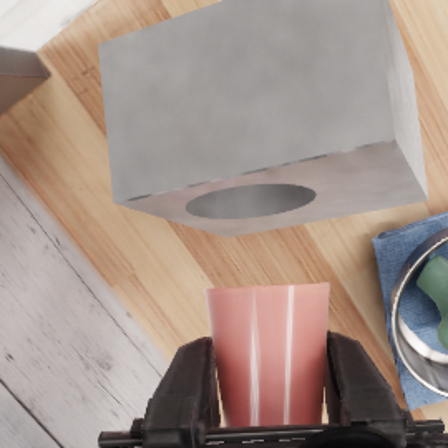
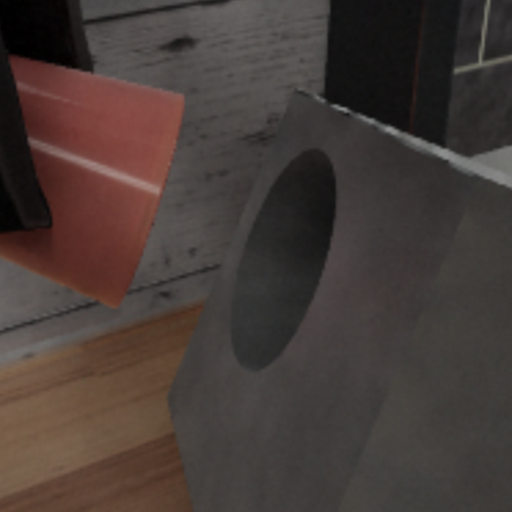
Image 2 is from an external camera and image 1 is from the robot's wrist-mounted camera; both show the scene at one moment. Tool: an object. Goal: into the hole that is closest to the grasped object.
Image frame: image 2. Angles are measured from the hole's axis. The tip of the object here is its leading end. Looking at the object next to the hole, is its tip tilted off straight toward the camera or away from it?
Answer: Its tip is tilted off toward the camera.

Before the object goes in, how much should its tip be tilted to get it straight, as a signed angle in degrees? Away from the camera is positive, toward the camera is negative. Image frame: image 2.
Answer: +5.9°

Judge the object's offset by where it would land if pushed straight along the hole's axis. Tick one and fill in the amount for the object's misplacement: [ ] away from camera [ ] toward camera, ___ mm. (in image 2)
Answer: Toward camera, 3.8 mm

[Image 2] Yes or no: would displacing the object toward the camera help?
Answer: No
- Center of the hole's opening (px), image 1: (251, 203)
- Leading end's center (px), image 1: (267, 285)
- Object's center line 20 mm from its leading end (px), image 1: (269, 343)
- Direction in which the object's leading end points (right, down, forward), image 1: [-0.05, -1.00, -0.05]
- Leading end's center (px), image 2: (150, 198)
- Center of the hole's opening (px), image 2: (279, 255)
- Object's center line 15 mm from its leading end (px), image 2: (77, 174)
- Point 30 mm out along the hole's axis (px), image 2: (143, 202)
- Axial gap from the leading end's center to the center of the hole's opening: 29.7 mm
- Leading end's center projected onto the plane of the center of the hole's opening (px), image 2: (287, 252)
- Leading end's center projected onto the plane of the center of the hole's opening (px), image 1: (257, 200)

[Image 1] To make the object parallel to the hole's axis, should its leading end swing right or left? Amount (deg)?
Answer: 3.5 degrees left

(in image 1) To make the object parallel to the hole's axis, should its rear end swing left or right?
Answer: Right

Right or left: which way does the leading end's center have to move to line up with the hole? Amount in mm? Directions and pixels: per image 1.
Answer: 2.5 mm left

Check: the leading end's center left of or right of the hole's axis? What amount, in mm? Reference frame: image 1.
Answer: 2.5 mm right
